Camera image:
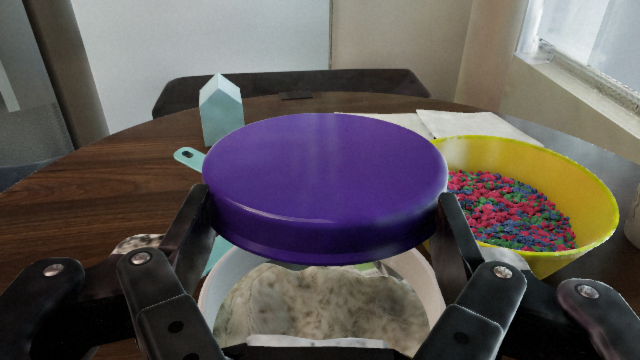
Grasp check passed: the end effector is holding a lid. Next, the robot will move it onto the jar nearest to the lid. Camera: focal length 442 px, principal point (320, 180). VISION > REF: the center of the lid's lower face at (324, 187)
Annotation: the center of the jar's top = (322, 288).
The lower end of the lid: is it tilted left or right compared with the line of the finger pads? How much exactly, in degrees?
Right, 1 degree

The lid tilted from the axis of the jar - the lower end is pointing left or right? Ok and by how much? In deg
0 degrees

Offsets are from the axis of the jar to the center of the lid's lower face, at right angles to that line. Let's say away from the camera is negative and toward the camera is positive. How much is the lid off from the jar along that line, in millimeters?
-32 mm

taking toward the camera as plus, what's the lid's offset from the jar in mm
-32 mm

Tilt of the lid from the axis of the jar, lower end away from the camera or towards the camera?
Towards

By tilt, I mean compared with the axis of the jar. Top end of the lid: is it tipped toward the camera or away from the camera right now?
away

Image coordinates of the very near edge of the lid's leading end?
(322, 267)

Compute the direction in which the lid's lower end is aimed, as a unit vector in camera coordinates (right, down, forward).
[-0.01, 0.87, 0.49]

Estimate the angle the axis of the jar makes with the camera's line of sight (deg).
43 degrees

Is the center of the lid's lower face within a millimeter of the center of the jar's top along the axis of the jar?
No

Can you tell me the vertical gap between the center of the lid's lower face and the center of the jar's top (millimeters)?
23 mm

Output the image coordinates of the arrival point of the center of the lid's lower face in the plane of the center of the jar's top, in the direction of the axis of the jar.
(323, 231)

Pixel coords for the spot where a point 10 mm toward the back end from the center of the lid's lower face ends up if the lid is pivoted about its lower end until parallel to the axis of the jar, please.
(325, 166)

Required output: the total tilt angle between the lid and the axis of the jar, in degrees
4 degrees
